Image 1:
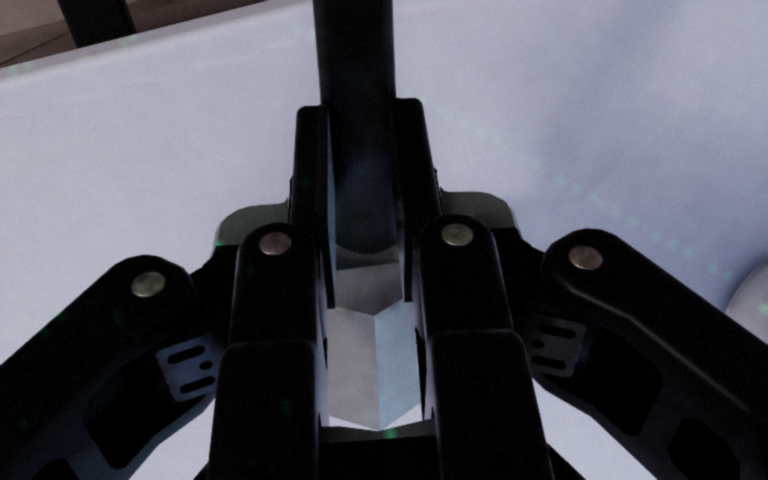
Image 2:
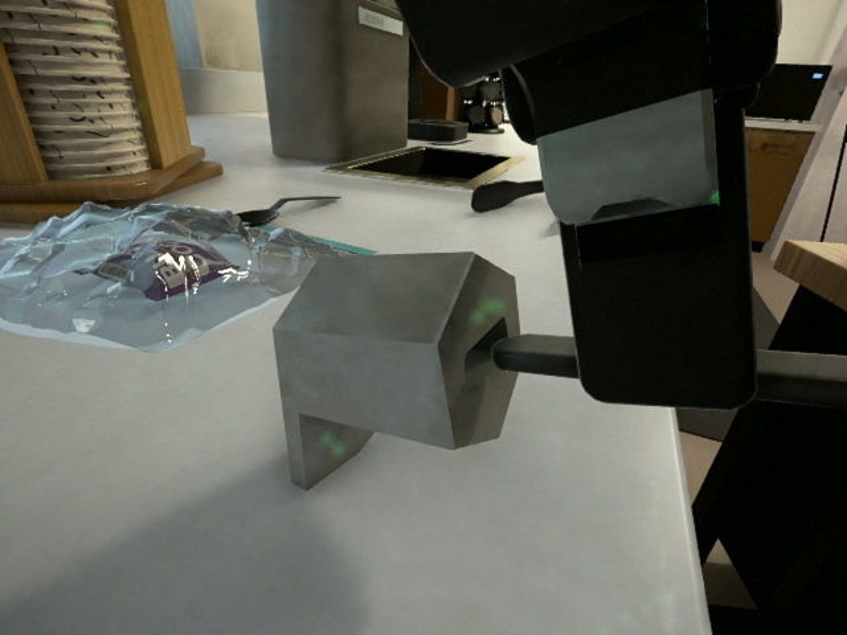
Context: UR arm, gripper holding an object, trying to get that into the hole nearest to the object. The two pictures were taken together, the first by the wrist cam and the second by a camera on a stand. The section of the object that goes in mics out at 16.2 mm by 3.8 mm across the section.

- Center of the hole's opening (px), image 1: [360, 255]
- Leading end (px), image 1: [366, 252]
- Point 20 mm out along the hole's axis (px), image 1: [356, 186]
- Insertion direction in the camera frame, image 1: [0.03, 0.78, 0.63]
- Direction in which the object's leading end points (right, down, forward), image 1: [0.02, 0.78, 0.63]
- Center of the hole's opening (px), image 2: [488, 353]
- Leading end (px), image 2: [495, 348]
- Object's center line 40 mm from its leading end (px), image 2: [744, 371]
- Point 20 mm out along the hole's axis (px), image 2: [590, 363]
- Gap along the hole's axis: 2.2 mm
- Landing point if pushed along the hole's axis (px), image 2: [484, 347]
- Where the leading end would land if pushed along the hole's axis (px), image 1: [367, 259]
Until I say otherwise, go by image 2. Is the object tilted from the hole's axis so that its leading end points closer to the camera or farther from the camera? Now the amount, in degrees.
0°
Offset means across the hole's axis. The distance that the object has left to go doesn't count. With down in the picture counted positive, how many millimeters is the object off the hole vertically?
-1.0 mm
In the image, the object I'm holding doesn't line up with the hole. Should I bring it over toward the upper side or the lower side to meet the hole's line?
lower
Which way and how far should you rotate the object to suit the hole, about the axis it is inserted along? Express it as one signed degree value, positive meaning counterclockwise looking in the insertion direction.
+11°
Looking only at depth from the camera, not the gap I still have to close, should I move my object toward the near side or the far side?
Toward the far side.
